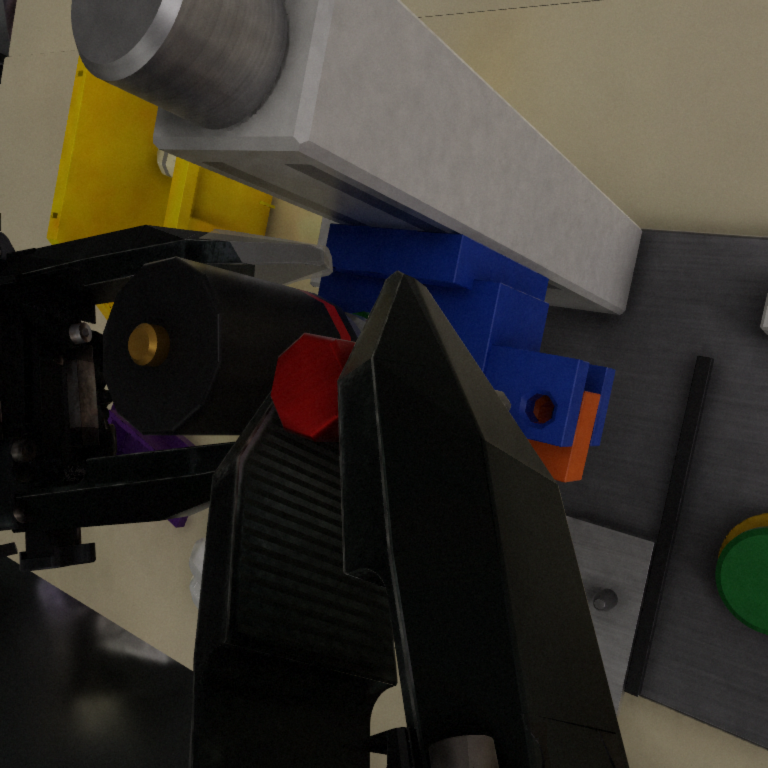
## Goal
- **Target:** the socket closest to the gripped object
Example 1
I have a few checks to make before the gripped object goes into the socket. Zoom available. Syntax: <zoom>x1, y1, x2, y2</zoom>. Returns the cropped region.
<zoom>480, 330, 620, 470</zoom>
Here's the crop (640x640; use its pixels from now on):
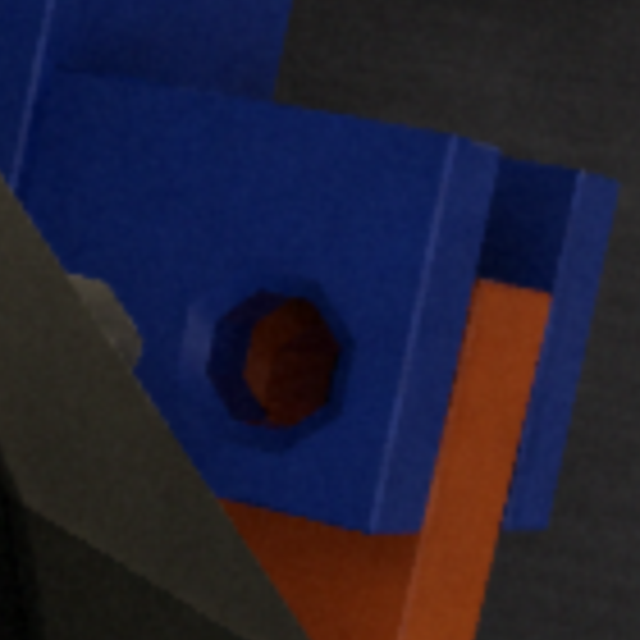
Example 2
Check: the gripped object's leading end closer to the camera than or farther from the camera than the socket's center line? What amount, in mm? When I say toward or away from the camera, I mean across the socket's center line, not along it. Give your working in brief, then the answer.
Leading end at (118, 346), socket at (264, 359)
Gap along the axis ≈ 29.1 mm
Pushed straight in, it lands at (340, 367)
Its miss has a component of 75.6 px closer to the camera
Scale that way ≈ 17.54 px/mm
Offset = 75.6 / 17.54 = 4.3 mm
Final answer: Closer, 4.3 mm
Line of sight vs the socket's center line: 22°
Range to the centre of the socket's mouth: 18.6 cm
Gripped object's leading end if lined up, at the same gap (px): (35, 337)
